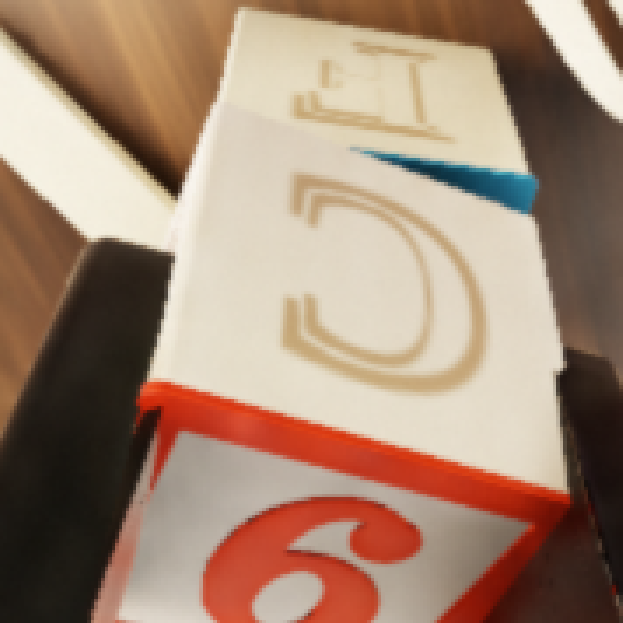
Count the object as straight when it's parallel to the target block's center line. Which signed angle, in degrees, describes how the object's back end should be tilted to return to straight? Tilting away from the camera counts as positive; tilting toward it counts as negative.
-7.0°
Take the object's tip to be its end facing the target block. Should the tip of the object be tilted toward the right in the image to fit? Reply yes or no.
no
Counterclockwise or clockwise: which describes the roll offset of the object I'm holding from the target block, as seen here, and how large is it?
Clockwise, 12.9°.
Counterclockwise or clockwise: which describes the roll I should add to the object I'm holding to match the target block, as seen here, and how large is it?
Counterclockwise, 12.9°.
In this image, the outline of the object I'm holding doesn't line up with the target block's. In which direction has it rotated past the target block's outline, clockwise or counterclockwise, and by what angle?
Clockwise, 12.9°.
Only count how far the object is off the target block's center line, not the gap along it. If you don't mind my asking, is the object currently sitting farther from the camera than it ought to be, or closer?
closer
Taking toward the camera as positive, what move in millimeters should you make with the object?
-2.2 mm
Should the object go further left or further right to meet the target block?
right
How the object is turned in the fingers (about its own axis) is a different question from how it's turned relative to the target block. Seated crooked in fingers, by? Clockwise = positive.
+5.8°
